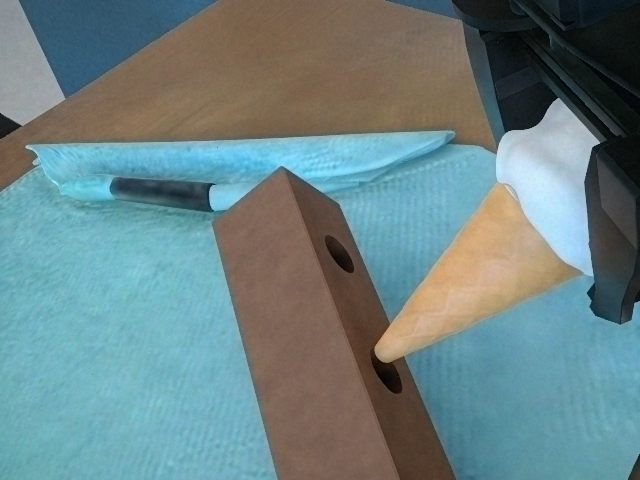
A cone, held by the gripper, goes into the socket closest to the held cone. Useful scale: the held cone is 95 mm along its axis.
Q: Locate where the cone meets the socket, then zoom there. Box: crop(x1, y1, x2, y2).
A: crop(250, 220, 480, 450)
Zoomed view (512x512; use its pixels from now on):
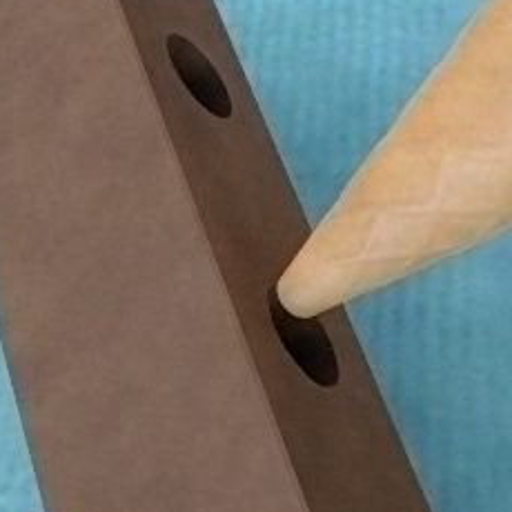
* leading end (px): (285, 305)
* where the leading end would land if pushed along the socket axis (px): (268, 316)
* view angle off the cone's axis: 69.2°
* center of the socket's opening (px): (303, 334)
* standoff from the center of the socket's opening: 3 mm
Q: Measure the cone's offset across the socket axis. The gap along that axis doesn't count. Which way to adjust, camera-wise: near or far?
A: Far.
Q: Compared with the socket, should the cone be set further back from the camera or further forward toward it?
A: Further back
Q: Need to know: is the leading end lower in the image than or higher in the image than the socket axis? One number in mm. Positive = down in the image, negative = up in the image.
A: -4
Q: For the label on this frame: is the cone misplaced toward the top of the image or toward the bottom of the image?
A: Top
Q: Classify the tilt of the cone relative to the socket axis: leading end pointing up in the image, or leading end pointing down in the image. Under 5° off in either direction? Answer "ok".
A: down
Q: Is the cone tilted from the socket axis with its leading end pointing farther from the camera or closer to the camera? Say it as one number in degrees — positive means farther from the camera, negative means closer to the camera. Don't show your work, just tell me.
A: -0.9
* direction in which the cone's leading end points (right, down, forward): [-0.70, 0.64, 0.31]
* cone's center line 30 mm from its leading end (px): (480, 147)
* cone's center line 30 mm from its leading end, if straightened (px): (498, 172)
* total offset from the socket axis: 8 mm
